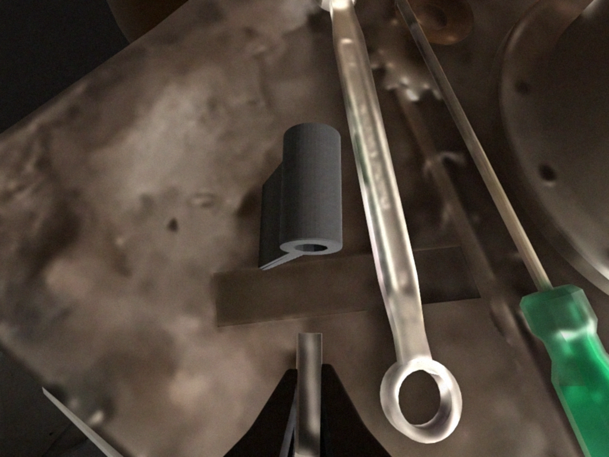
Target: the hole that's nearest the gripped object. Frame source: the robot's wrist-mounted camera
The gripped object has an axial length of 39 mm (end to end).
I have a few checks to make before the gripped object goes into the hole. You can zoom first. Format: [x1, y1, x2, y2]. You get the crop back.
[180, 177, 460, 457]
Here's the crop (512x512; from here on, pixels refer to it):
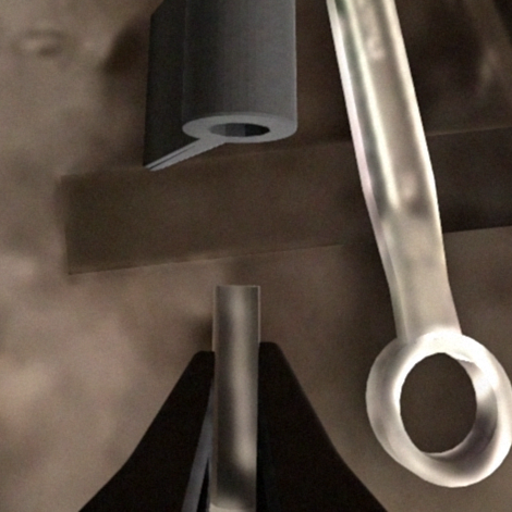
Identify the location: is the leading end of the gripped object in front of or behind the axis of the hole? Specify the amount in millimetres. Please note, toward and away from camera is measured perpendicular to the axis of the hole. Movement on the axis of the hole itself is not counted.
2 mm behind
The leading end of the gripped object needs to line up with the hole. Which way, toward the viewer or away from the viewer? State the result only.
Toward
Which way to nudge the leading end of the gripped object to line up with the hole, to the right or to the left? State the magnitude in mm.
0 mm
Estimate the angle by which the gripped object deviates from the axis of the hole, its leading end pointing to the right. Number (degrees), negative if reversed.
0
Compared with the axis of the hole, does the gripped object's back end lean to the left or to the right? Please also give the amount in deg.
0°
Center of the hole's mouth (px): (239, 130)
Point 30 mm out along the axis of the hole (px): (237, 302)
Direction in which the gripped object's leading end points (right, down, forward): [0.01, -0.96, 0.26]
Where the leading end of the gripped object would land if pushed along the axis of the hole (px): (238, 132)
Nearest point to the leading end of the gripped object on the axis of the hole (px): (237, 285)
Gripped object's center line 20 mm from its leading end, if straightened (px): (235, 413)
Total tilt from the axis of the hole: 2°
